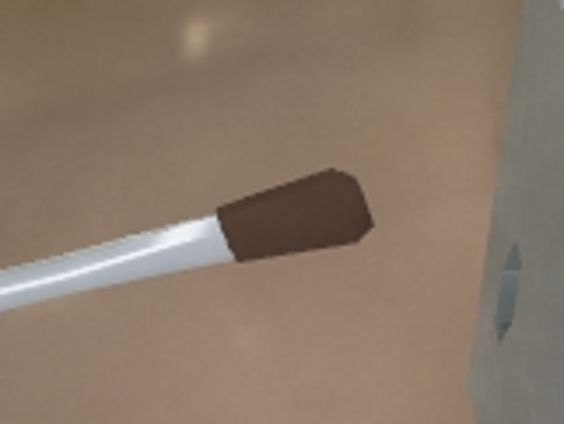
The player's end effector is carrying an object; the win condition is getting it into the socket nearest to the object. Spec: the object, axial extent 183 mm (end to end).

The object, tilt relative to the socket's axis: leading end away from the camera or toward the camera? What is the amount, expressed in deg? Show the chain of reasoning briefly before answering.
If it were straight, the object would be seen about 82° from end-on
It's seen about 96° from end-on
Its back end leans 96 - 82 = 14° away from the camera, so its leading end points toward the camera
So: toward, 14°

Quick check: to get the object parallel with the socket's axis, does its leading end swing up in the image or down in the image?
down

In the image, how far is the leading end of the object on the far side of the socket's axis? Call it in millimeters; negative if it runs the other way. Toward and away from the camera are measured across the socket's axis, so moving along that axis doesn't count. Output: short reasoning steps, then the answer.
Leading end at (365, 201), socket at (507, 293)
Gap along the axis ≈ 9.0 mm
Pushed straight in, it lands at (490, 205)
Its miss has a component of 18.8 px away from the camera
Scale that way ≈ 2.84 px/mm
Offset = 18.8 / 2.84 = 6.6 mm
So: 6.6

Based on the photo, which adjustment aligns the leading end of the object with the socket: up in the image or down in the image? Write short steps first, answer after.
Leading end at (365, 201), socket at (507, 293)
Gap along the axis ≈ 9.0 mm
Pushed straight in, it lands at (490, 205)
Its miss has a component of 87.1 px up in the image
Scale that way ≈ 13.95 px/mm
Offset = 87.1 / 13.95 = 6.2 mm
So: down

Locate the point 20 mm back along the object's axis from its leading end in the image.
(85, 270)
